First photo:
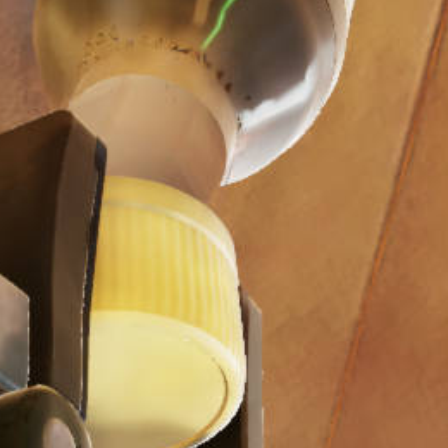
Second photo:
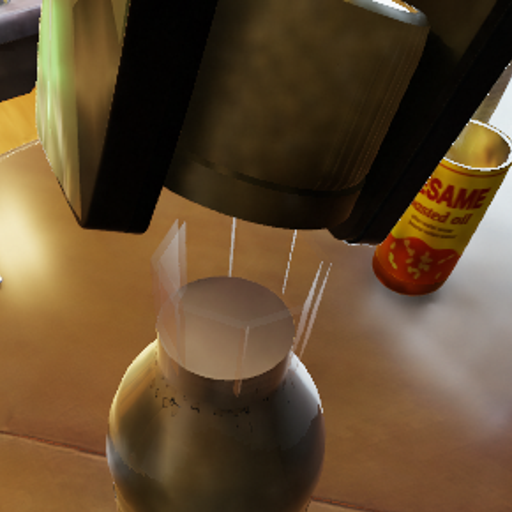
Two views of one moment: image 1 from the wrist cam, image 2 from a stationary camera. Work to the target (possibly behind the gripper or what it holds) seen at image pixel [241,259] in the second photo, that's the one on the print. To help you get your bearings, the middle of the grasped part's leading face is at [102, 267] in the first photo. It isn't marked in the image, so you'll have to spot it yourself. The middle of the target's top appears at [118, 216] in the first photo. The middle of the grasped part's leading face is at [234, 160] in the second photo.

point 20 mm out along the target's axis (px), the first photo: [85, 305]
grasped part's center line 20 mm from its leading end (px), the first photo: [104, 399]
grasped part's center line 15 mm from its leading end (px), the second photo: [276, 21]
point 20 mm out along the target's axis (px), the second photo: [255, 127]
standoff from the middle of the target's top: 15.0 mm
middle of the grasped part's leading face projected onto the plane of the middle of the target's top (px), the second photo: [227, 253]
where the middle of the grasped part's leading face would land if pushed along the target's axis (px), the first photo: [125, 203]
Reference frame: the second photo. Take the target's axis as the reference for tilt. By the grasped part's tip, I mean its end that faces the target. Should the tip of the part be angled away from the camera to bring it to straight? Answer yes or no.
yes
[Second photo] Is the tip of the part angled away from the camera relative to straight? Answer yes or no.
no
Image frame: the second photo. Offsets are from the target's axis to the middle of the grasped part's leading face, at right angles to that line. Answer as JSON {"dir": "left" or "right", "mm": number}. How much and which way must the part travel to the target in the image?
{"dir": "right", "mm": 2.3}
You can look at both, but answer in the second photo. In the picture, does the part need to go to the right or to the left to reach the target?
It needs to go to the right.
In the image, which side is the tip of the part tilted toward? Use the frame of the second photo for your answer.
Left
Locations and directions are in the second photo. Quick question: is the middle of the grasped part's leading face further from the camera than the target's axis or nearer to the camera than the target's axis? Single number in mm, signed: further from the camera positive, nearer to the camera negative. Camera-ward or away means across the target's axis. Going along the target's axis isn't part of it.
+1.1
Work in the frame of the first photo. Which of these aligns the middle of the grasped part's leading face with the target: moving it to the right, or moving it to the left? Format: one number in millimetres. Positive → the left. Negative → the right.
+0.3
